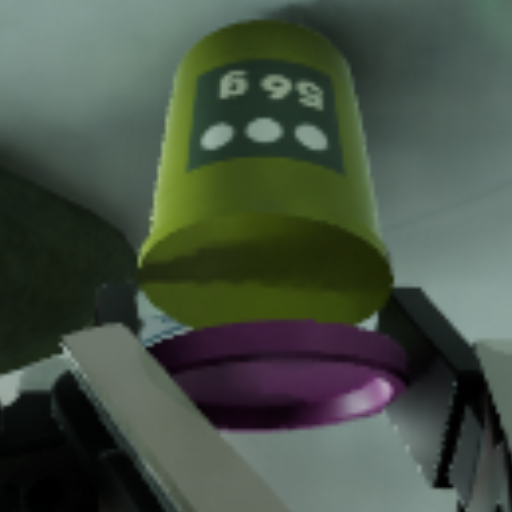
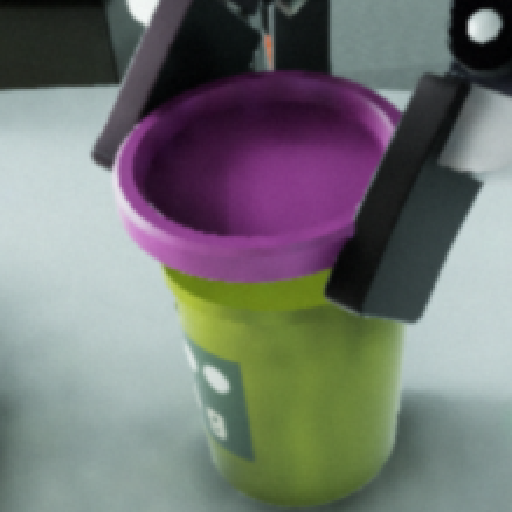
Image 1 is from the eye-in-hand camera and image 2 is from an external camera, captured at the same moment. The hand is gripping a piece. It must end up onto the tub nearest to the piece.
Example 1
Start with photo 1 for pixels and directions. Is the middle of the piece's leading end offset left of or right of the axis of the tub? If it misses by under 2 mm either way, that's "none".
none

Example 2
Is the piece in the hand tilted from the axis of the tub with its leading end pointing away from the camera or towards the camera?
towards

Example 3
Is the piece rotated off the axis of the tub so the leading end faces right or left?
left

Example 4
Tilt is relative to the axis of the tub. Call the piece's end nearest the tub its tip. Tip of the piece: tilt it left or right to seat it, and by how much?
Right by 5°

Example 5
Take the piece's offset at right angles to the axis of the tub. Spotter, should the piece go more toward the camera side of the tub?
Yes

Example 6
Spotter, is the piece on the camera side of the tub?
No
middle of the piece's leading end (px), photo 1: (265, 367)
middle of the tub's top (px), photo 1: (263, 285)
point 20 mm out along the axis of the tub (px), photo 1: (259, 384)
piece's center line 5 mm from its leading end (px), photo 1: (266, 393)
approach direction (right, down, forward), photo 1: [0.10, -0.88, 0.47]
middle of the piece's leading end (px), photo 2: (267, 179)
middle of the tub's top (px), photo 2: (289, 231)
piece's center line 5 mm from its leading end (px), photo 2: (265, 155)
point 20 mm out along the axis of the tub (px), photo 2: (279, 131)
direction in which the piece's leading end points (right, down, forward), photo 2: [0.06, 0.82, 0.58]
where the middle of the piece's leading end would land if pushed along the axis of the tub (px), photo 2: (275, 249)
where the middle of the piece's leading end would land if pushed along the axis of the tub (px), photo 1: (267, 301)
